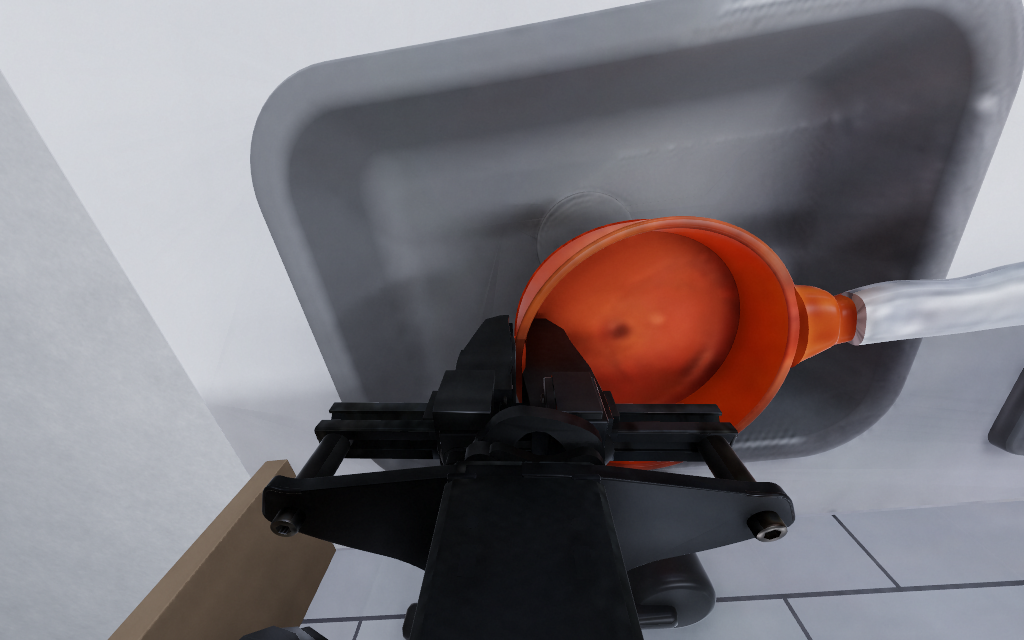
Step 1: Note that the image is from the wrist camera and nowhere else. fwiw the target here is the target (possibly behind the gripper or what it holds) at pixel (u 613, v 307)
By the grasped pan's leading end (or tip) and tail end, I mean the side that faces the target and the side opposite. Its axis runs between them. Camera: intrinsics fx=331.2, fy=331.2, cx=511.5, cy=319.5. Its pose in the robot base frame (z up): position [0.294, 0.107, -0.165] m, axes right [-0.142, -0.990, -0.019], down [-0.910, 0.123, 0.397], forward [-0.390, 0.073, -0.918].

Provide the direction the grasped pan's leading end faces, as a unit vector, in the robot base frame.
[0.00, 0.00, -1.00]
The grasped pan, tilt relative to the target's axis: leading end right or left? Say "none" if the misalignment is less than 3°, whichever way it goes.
none
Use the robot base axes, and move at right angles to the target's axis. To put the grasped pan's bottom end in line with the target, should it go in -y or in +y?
+y
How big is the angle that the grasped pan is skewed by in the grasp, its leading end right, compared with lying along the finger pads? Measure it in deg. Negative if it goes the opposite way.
-0.5
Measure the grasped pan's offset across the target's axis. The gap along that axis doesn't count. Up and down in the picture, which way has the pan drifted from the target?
Down
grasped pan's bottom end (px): (627, 332)
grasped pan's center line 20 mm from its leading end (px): (645, 358)
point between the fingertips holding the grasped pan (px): (520, 342)
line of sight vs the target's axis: 26.2°
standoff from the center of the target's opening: 0.7 mm
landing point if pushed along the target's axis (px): (627, 331)
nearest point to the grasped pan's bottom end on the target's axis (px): (613, 307)
